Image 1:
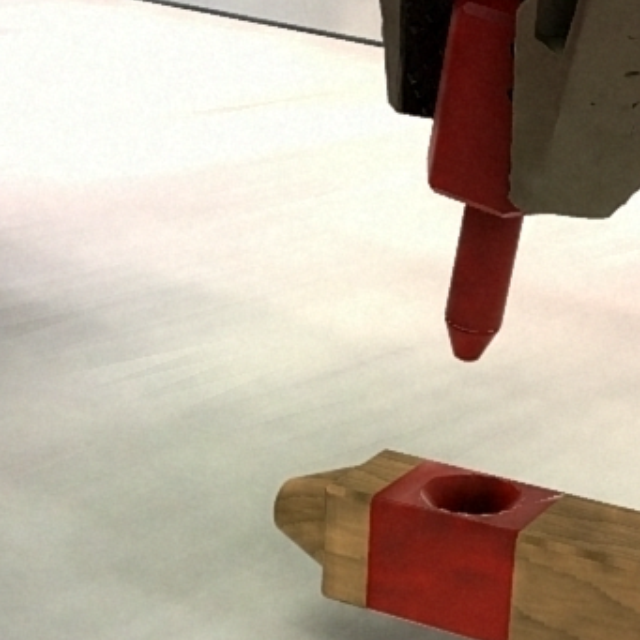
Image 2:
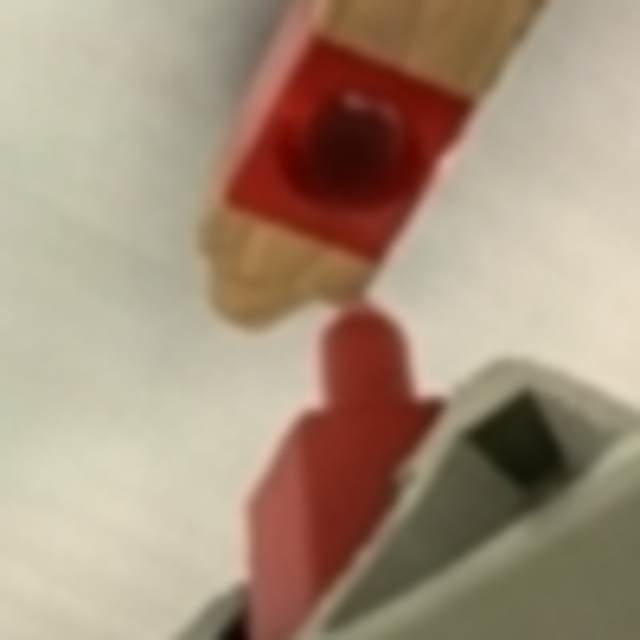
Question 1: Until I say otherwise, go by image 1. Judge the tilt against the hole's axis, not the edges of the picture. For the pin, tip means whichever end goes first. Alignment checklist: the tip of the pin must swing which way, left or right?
right

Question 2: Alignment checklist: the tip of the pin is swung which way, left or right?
left

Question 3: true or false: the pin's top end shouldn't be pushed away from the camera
false

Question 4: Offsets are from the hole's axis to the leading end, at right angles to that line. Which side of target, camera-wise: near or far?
Near.

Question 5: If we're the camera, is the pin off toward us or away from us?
toward us

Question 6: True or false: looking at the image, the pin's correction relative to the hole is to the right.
True
